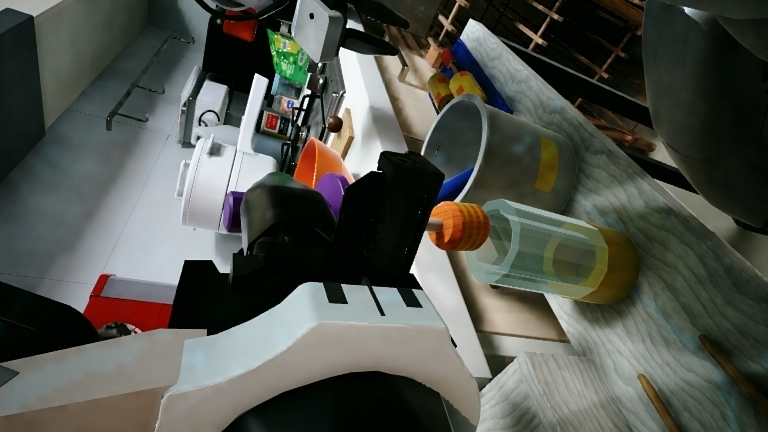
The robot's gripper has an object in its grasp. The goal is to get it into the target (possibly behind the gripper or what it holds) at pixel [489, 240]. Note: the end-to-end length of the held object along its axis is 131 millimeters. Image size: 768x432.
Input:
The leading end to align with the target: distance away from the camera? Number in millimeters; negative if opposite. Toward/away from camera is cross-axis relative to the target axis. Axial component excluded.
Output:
-6
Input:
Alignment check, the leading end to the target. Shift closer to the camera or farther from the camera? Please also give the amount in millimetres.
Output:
Closer, 6 mm
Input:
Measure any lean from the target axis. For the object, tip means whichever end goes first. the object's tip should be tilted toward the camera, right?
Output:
yes
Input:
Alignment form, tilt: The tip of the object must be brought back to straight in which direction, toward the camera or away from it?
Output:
The tip must be brought back 9.6° toward the camera.
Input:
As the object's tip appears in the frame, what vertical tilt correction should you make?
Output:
Tip tilted down
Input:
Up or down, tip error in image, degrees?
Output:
Up 7.1°
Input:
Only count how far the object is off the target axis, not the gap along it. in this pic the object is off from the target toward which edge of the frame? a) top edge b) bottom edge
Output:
a
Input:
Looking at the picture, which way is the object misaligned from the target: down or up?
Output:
Up
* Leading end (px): (476, 227)
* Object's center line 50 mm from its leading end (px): (400, 222)
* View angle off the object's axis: 46.1°
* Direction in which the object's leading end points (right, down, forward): [0.86, 0.06, 0.51]
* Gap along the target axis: 6 mm
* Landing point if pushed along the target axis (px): (485, 230)
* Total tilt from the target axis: 11.9°
